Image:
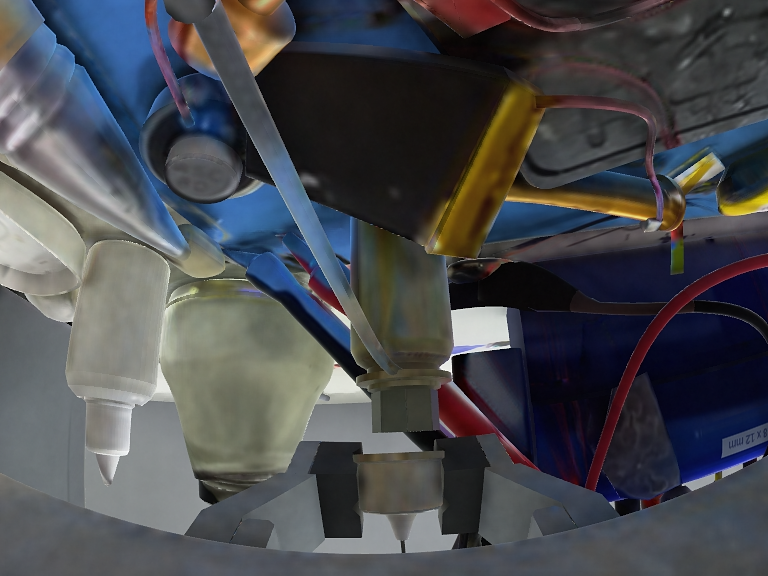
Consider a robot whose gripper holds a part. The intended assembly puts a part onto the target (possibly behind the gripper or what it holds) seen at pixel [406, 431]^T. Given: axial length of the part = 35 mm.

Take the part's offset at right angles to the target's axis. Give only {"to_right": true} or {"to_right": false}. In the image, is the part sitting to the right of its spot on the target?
{"to_right": false}

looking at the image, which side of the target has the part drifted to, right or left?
left
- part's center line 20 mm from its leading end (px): (402, 542)
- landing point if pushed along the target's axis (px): (397, 432)
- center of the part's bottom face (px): (398, 453)

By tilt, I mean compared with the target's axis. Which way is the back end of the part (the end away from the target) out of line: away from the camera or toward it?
Toward it

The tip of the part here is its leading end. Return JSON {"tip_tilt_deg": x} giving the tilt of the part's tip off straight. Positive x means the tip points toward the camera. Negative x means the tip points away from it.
{"tip_tilt_deg": -4.4}
